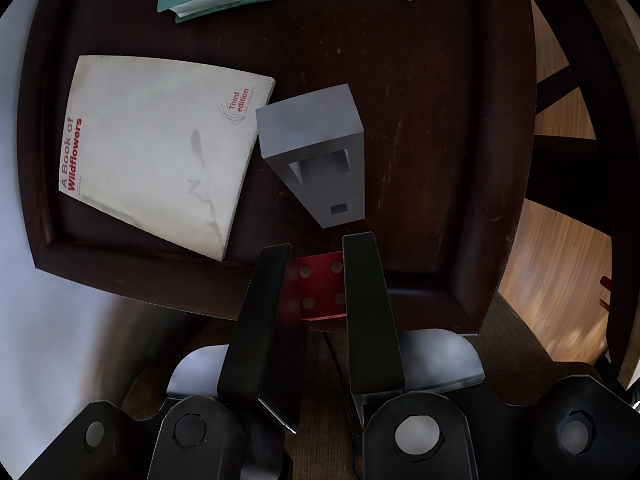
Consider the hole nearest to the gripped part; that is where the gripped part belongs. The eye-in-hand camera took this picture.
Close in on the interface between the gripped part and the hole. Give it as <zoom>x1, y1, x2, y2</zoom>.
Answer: <zoom>160, 80, 450, 370</zoom>
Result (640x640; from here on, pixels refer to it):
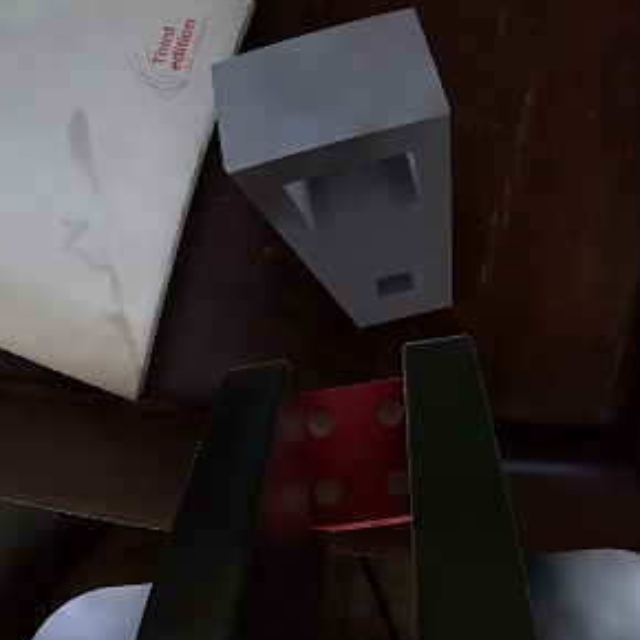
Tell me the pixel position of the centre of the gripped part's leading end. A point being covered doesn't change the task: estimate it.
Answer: [361, 400]
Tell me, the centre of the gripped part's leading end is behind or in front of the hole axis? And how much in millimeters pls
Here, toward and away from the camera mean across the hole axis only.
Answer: 0 mm
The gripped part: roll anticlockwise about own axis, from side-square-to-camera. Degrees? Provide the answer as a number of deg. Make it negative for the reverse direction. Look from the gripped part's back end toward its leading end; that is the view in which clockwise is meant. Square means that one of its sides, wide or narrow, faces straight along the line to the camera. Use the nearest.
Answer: 8
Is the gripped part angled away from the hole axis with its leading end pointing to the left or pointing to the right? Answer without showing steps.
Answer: Right
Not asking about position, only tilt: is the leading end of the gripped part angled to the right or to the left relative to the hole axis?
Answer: Right
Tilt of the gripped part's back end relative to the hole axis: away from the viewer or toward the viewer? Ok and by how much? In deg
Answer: Toward, 10 degrees
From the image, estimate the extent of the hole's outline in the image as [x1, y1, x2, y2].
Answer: [282, 151, 420, 229]
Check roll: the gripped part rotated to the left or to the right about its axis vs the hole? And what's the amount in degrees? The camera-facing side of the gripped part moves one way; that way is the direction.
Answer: Right, 1 degree
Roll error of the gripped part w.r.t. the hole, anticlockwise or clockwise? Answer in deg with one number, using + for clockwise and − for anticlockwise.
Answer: 1
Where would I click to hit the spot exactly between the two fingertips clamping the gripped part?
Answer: [362, 421]
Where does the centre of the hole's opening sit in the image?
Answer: [357, 193]
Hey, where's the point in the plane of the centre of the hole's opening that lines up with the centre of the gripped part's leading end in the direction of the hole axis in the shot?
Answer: [318, 201]
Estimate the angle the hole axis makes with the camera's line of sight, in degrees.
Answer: 65 degrees
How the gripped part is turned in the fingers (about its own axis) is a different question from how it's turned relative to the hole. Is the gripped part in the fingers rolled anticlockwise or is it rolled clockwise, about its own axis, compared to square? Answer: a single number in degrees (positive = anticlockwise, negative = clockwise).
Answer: 0
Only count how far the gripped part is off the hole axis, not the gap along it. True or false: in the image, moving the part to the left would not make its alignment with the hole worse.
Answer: False
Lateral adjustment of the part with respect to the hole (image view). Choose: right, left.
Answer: Right
